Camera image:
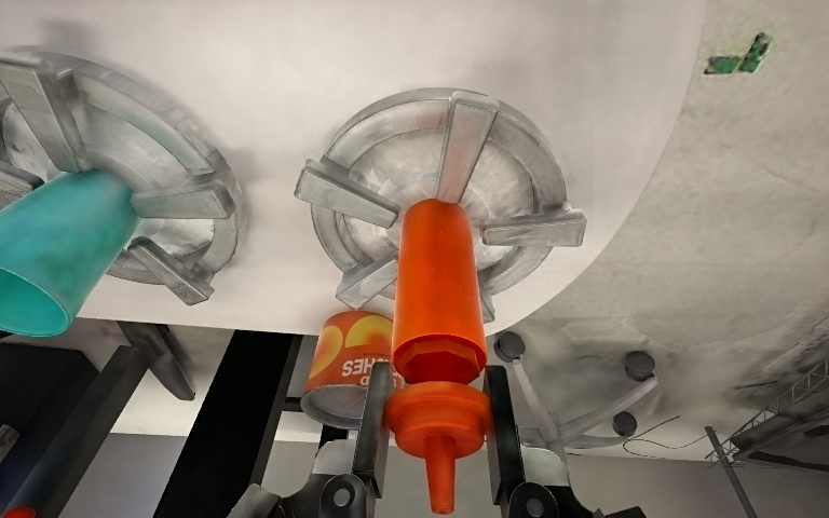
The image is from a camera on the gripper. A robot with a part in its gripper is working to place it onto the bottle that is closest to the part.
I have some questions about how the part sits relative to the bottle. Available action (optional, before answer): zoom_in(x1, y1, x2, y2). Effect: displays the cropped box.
zoom_in(290, 238, 570, 518)
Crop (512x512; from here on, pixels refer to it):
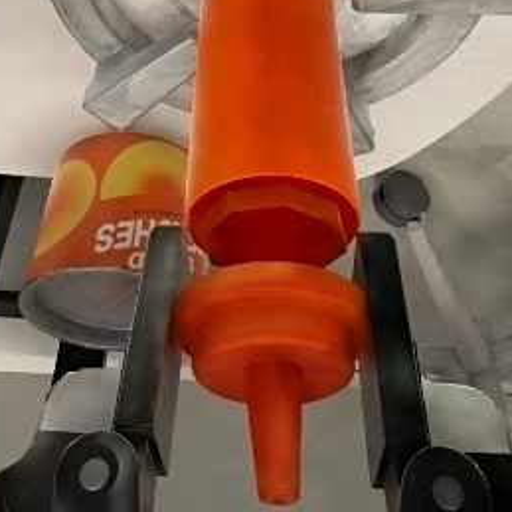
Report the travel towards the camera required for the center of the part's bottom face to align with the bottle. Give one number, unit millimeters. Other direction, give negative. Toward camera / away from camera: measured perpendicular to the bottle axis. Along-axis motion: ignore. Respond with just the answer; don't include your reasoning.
0.3
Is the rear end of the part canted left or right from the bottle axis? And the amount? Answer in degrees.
0 deg
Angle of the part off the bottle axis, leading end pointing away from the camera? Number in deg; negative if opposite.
-1
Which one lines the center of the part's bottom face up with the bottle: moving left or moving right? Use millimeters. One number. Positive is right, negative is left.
0.1
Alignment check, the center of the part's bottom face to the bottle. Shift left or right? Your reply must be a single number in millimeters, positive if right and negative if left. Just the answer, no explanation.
0.1
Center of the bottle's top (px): (272, 244)
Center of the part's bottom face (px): (271, 308)
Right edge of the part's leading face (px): (369, 310)
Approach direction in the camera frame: [0.04, -0.69, 0.73]
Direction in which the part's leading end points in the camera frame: [0.04, -0.69, 0.72]
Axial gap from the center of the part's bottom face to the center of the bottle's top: 12.9 mm
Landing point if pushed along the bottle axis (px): (271, 244)
